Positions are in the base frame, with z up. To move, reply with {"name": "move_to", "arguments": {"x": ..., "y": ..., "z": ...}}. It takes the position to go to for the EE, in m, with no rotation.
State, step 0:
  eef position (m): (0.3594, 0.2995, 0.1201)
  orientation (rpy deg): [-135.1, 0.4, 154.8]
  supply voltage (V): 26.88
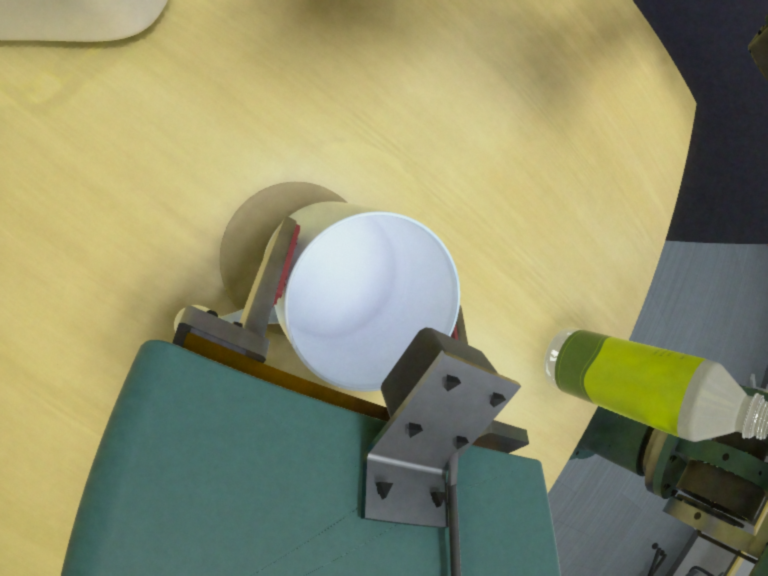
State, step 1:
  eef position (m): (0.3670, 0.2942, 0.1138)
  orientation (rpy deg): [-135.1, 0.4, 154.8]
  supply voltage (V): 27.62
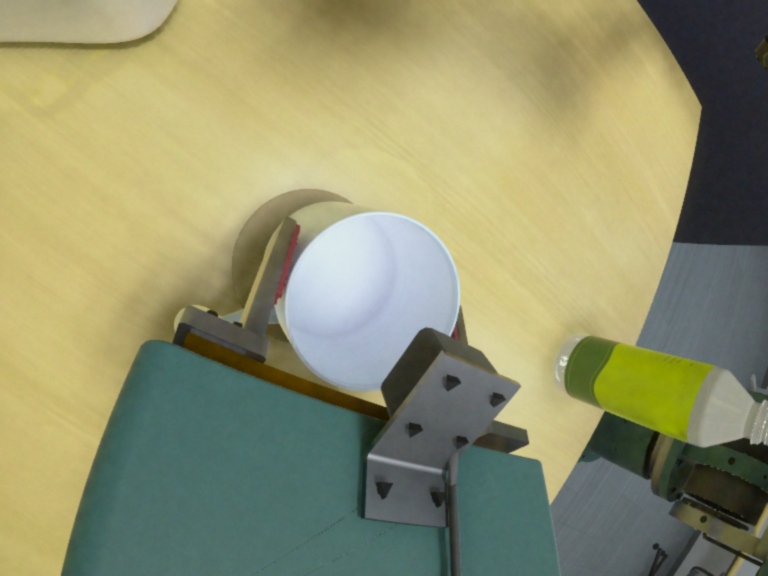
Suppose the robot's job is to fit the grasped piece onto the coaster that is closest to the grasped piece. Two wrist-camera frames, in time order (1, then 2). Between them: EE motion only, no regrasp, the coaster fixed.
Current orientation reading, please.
[-135.1, 0.4, 154.8]
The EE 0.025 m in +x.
{"name": "move_to", "arguments": {"x": 0.3920, "y": 0.2942, "z": 0.1138}}
